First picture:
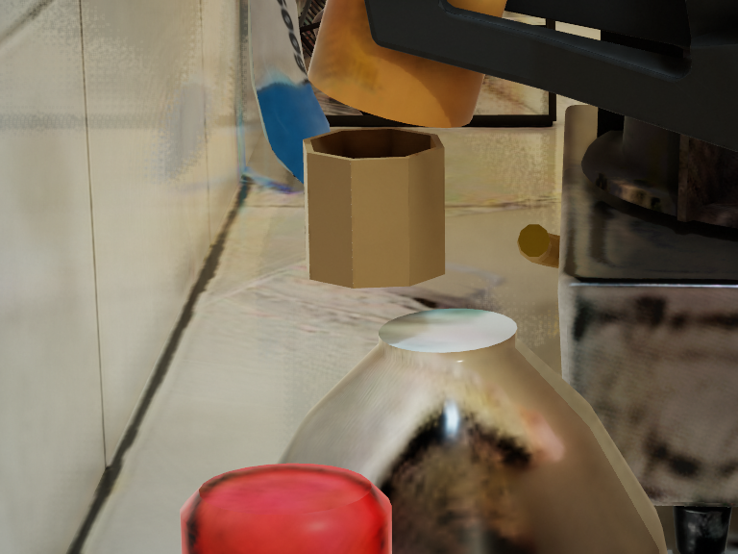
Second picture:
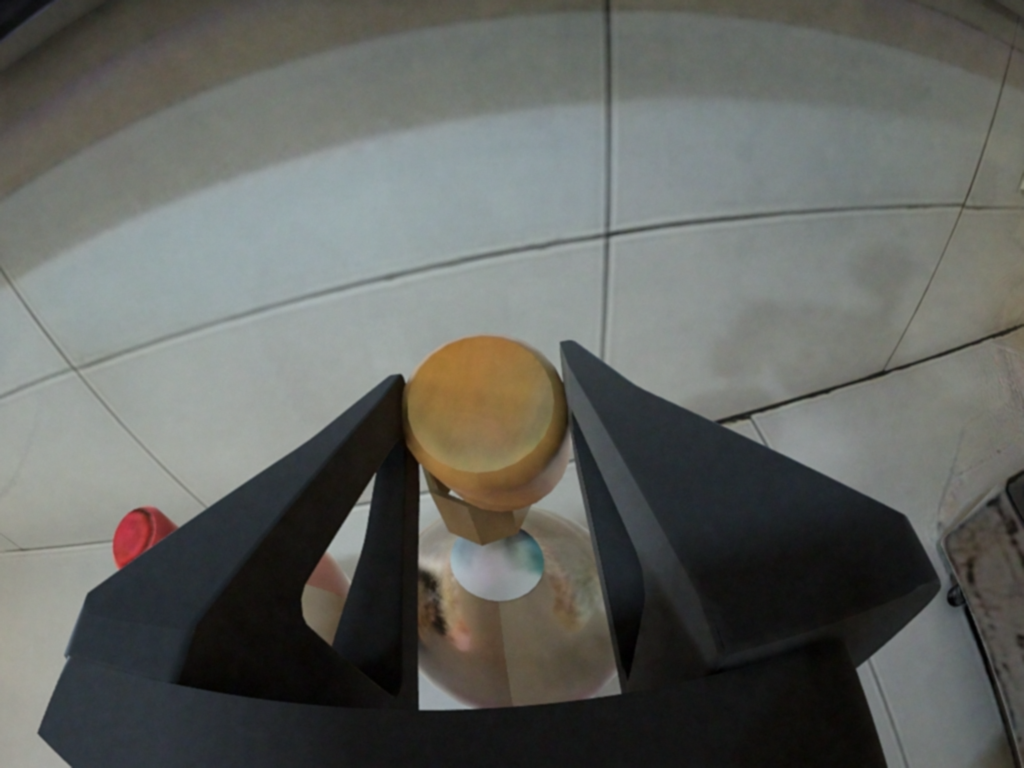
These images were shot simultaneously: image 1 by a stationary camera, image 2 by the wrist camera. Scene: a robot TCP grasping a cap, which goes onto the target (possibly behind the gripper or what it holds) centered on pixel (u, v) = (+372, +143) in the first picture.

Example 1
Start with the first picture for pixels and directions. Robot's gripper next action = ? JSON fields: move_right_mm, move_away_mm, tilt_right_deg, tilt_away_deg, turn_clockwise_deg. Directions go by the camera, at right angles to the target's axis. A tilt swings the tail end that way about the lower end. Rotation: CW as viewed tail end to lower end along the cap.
{"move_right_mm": -3.5, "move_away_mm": -8.0, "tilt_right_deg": -16, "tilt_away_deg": 4, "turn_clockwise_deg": 0}
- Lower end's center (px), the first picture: (390,95)
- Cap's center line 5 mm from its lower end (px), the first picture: (396,72)
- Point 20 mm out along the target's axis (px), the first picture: (371,41)
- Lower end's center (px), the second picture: (501,444)
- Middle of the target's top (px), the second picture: (472,457)
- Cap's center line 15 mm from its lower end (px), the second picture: (494,423)
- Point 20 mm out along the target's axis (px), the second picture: (458,411)
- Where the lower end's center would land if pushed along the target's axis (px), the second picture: (504,460)
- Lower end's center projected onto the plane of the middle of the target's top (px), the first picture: (390,133)
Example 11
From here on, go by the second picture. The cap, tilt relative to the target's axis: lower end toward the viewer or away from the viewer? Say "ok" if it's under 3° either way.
Away
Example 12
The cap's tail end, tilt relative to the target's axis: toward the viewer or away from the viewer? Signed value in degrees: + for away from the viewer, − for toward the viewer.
-16.3
